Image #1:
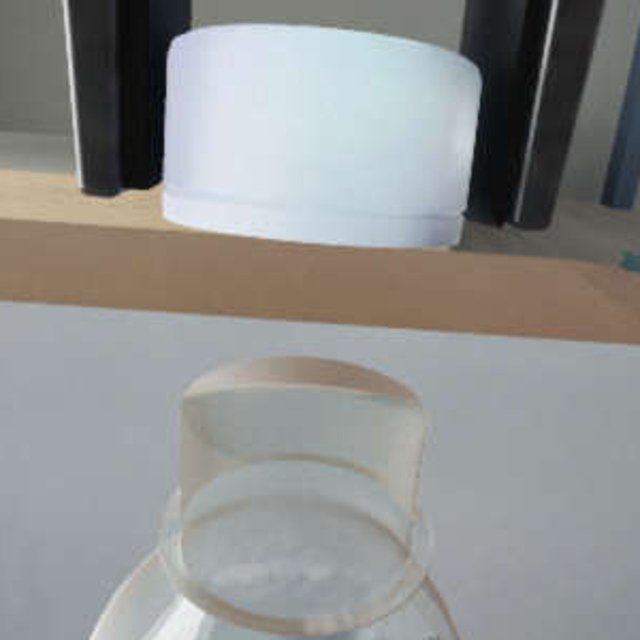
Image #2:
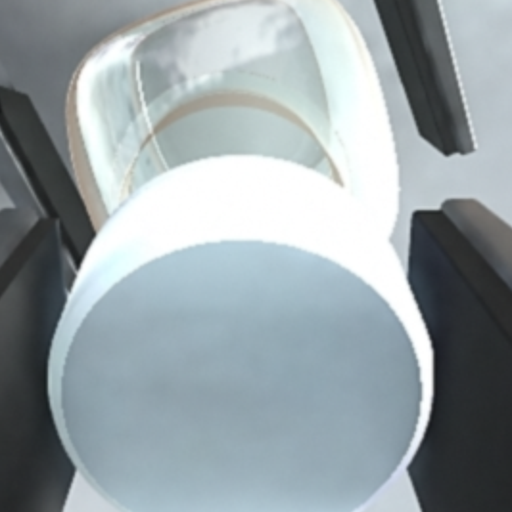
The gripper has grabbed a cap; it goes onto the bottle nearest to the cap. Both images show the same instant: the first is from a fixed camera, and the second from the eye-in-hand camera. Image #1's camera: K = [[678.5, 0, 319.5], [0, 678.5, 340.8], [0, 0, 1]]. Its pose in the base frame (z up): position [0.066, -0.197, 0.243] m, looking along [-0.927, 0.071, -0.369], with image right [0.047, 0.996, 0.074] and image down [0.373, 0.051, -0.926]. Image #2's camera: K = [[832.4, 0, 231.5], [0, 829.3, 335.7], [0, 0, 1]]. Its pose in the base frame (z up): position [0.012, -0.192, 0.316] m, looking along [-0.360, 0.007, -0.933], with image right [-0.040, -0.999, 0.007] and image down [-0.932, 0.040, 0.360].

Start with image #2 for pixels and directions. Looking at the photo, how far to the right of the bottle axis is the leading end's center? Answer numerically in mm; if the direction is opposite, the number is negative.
0.7
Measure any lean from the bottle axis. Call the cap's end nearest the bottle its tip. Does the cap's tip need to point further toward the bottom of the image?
Yes
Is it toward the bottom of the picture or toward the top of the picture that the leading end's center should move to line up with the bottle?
Up
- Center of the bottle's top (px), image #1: (305, 404)
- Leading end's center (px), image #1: (312, 226)
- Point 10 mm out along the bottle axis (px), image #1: (310, 335)
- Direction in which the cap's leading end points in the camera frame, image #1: [-0.09, 0.96, 0.25]
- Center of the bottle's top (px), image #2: (233, 225)
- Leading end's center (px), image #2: (240, 311)
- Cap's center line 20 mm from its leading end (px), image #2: (240, 404)
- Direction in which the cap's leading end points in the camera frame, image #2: [0.01, -0.47, 0.88]
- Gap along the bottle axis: 23.1 mm
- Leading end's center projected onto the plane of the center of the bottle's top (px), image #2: (237, 257)
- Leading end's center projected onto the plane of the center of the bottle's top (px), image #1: (301, 388)
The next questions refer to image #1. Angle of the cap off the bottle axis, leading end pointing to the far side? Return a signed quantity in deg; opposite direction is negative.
-7.1
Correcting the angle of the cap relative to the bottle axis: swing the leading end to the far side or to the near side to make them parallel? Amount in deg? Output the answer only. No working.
Far side, 7.1°
